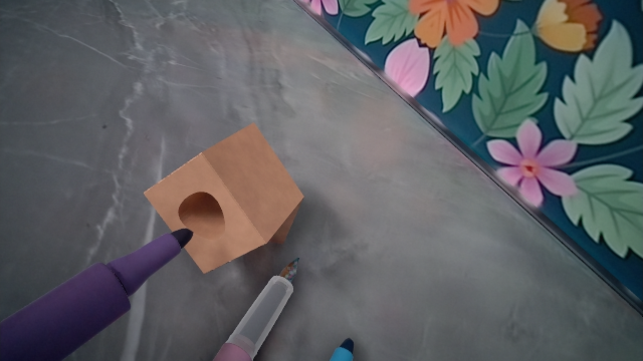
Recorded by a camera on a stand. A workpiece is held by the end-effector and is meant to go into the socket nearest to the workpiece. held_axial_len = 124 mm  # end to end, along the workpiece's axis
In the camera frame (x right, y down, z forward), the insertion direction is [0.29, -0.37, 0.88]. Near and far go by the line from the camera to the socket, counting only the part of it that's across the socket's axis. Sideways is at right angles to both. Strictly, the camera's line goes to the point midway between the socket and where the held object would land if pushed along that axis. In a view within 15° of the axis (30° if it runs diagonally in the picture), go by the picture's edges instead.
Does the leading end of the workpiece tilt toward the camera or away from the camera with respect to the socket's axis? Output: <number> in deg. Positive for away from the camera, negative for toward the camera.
-21
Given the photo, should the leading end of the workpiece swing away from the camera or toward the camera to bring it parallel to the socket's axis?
away
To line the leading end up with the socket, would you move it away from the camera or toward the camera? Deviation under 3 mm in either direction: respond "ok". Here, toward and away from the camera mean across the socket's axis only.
away
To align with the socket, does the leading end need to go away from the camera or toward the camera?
away
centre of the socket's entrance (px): (202, 216)
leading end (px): (192, 230)
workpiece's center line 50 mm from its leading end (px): (14, 351)
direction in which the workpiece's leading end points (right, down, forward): [0.58, -0.46, 0.67]
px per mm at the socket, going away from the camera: 2.3
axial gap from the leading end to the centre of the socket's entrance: 11.3 mm
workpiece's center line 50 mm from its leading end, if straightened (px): (50, 351)
